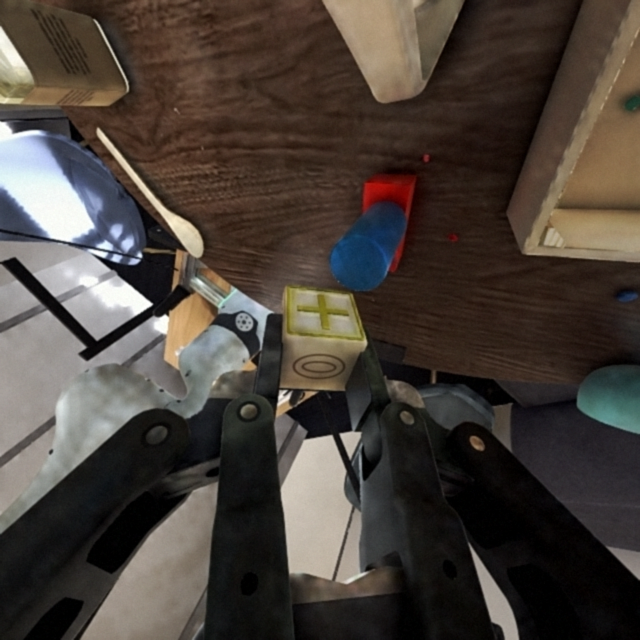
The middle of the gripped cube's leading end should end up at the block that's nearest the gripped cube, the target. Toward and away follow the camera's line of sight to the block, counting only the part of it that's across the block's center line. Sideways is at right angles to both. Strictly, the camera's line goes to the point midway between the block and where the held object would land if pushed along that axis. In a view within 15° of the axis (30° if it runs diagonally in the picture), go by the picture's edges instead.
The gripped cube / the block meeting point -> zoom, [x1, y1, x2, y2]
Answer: [240, 140, 480, 380]
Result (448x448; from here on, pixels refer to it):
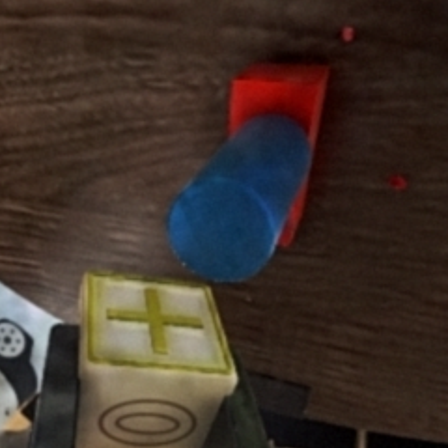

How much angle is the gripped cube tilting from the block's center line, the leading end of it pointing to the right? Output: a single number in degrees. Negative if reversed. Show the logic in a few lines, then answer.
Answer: Leading end at (136, 326)
20 mm back along its center line: (140, 385)
If it were straight, that would be at (98, 381)
The difference has a component of 37.8 px to the right
At about 4.65 px/mm, that's 37.8 / 4.65 = 8.1 mm
Its back end leans asin(8.1 / 20) = 24° that way, so its leading end points to the left
Answer: -24

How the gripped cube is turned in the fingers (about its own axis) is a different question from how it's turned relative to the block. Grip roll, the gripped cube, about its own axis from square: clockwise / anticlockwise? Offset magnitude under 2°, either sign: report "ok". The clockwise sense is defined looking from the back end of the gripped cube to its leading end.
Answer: ok

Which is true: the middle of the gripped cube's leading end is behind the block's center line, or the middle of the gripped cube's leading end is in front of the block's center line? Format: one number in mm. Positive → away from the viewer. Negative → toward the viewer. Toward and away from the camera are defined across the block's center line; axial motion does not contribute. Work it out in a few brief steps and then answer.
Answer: Leading end at (136, 326), block at (217, 235)
Gap along the axis ≈ 28.6 mm
Pushed straight on, it lands at (177, 268)
Its miss has a component of 49.2 px away from the viewer
Scale that way ≈ 3.04 px/mm
Offset = 49.2 / 3.04 = 16.2 mm
Answer: 16.2

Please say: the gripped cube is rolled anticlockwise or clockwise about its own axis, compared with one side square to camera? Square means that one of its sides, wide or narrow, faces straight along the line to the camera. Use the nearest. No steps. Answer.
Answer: Clockwise

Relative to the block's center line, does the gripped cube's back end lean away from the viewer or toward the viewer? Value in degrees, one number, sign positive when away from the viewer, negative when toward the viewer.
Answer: -13
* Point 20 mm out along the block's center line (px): (192, 274)
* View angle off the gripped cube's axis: 39°
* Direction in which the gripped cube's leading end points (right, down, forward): [-0.07, -0.65, 0.76]
